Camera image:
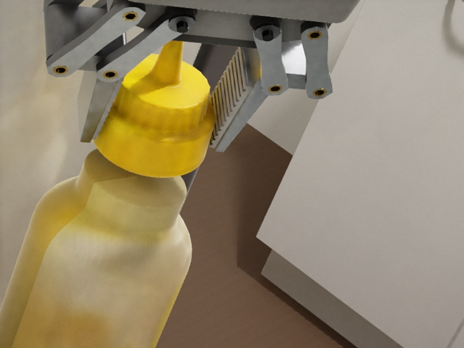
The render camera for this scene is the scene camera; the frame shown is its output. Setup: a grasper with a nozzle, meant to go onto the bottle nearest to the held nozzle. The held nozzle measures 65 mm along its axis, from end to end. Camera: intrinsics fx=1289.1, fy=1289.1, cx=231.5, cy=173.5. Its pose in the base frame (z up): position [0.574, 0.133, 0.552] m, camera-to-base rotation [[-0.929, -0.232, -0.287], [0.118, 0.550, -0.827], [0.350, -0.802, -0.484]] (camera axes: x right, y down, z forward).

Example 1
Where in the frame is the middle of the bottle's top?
[136, 175]

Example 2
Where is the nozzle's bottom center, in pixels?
[148, 140]

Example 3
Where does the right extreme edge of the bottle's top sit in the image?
[186, 195]

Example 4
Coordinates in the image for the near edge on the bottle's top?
[126, 202]

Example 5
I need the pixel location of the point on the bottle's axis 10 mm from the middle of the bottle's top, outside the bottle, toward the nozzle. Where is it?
[143, 158]

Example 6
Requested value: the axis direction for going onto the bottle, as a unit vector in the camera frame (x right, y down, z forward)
[-0.35, 0.80, 0.48]

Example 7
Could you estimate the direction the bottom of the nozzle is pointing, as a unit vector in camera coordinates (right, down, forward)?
[-0.24, 0.77, 0.60]

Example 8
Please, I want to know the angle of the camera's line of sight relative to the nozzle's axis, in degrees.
53.9°

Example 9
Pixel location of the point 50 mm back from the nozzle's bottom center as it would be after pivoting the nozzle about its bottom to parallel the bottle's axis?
[184, 47]

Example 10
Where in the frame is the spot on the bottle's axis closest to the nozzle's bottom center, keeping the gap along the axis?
[148, 144]

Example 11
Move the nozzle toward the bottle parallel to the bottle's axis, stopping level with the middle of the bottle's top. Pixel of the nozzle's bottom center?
[136, 171]

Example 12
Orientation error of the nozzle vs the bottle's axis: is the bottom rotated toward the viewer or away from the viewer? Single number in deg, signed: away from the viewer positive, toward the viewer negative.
7.3

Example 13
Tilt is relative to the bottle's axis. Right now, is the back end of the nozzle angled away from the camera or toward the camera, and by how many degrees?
Toward the camera, 7.3 degrees

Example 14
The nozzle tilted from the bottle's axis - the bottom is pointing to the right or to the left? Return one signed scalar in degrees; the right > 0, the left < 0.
5.5

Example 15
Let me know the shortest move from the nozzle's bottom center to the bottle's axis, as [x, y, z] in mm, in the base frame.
[0.3, 4.0, 0.0]

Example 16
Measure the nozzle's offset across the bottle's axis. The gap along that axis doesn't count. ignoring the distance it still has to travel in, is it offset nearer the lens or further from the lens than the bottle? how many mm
further from the lens, 4 mm

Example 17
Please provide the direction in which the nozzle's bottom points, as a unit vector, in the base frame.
[-0.12, -0.10, -0.99]

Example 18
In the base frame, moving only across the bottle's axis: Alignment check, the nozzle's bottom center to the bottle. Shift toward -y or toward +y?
+y
